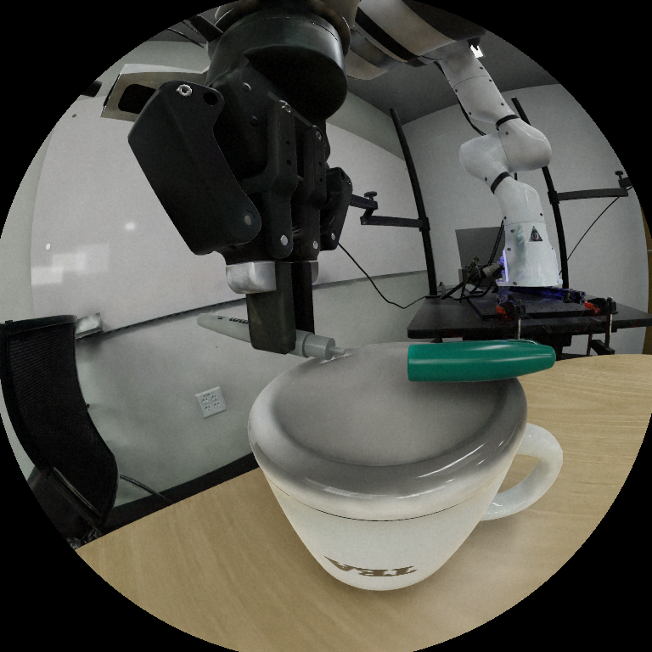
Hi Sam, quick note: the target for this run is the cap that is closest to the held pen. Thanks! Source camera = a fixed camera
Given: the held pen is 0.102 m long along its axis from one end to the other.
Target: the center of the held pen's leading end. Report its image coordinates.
[345, 352]
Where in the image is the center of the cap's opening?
[410, 363]
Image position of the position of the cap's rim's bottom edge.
[409, 379]
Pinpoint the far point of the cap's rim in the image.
[412, 362]
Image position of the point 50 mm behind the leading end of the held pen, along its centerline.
[254, 332]
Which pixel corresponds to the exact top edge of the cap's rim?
[410, 346]
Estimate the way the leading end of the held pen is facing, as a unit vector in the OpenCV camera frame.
[0.88, 0.15, -0.44]
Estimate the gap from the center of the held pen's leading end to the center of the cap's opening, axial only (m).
0.027 m
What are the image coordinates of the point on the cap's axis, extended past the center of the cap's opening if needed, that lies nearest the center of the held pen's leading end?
[338, 362]
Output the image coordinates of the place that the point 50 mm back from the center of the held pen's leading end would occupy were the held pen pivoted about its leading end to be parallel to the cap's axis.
[255, 351]
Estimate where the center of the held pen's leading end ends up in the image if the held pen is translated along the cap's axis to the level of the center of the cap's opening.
[412, 351]
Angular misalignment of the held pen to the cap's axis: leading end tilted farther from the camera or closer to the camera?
Farther
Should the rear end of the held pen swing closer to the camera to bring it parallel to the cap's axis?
No
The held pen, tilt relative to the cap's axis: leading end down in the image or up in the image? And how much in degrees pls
Down, 11 deg
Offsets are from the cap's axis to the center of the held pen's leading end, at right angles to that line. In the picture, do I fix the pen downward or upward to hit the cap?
Fix it downward in the picture.
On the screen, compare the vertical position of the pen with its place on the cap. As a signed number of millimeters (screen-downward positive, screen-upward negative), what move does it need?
+4 mm
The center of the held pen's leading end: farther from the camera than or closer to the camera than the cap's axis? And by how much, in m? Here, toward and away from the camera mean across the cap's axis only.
Can't tell exactly from this view: somewhere between 0.001 m closer and 0.010 m farther. A closer look or another angle would help.
